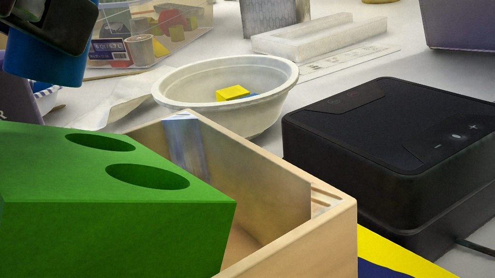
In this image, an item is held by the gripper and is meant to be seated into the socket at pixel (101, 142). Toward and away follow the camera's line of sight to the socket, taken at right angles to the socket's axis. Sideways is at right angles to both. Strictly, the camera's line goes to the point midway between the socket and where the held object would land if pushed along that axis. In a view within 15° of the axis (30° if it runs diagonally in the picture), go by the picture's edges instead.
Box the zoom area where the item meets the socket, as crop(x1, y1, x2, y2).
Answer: crop(0, 0, 240, 240)
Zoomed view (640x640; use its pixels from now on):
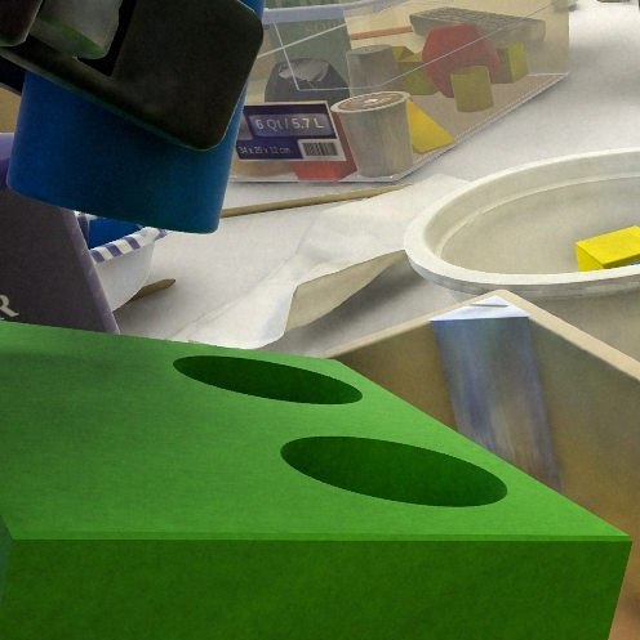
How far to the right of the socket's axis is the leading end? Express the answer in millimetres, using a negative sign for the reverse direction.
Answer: -27.1
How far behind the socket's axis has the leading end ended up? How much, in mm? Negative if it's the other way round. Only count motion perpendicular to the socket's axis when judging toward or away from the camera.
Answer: -1.1
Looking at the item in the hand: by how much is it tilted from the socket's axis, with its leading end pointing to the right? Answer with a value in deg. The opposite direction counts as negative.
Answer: -1
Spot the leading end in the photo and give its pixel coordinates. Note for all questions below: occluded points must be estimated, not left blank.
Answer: [115, 211]
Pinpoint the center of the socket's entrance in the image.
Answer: [270, 379]
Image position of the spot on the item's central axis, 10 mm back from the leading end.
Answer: [127, 147]
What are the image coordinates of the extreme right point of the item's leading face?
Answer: [216, 234]
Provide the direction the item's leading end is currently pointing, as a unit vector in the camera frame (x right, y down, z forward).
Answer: [-0.25, 0.96, 0.11]
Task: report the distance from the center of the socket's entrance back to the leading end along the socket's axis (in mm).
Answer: 22.1 mm
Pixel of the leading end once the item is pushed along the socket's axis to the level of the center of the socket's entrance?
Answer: [89, 350]
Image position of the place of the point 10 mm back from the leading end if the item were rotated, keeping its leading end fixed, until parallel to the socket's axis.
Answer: [126, 147]
